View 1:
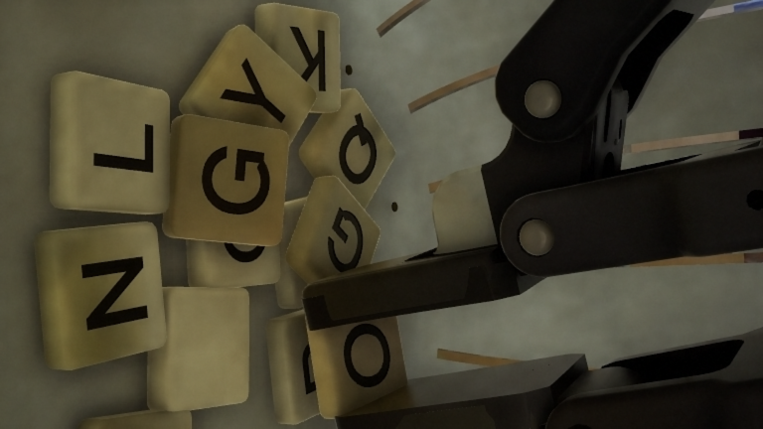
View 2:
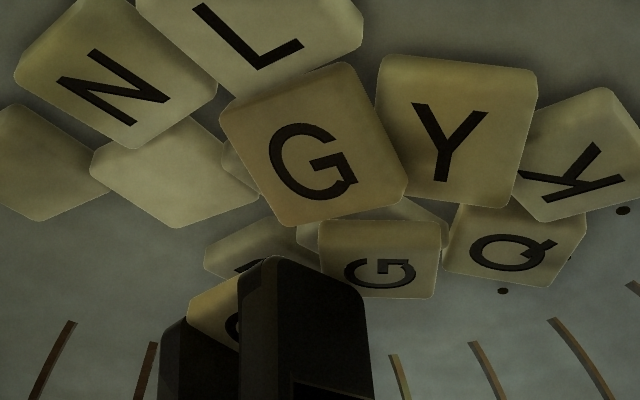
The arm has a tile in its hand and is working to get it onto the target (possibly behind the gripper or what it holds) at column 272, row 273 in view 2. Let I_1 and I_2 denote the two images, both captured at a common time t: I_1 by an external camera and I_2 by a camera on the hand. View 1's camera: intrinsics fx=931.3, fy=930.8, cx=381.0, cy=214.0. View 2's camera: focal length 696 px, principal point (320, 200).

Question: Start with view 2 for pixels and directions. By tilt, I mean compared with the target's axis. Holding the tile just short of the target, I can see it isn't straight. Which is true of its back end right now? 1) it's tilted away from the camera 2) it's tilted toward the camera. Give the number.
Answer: 2

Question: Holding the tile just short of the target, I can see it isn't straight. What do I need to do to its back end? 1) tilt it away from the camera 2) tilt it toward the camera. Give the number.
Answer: 1

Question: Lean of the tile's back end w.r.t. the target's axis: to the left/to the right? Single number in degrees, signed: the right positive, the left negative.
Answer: -1.4

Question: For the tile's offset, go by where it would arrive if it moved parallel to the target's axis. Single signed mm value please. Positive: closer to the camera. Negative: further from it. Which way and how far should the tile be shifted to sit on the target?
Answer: -3

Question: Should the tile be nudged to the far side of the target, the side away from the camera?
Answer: Yes

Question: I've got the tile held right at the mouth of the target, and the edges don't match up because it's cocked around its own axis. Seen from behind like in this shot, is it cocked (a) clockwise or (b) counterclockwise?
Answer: a

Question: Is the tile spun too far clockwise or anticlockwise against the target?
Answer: clockwise

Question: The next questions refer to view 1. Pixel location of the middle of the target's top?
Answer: (321, 361)

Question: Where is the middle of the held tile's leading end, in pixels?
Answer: (349, 356)

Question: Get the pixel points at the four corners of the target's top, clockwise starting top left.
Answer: (283, 320), (345, 301), (355, 399), (294, 427)

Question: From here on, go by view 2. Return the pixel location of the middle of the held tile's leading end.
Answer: (264, 308)

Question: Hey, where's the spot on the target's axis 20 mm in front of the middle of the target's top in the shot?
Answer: (260, 382)

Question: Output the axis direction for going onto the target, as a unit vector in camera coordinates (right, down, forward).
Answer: [0.06, -0.83, 0.55]

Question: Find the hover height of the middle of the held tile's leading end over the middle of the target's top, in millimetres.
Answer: 8 mm

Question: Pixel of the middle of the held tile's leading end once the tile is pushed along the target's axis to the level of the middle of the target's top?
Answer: (269, 266)

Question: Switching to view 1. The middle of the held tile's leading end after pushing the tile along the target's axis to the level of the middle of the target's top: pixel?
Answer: (312, 355)

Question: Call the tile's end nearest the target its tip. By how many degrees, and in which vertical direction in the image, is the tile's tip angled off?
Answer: 6.0° down

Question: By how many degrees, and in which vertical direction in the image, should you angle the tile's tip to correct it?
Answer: 6.0° up
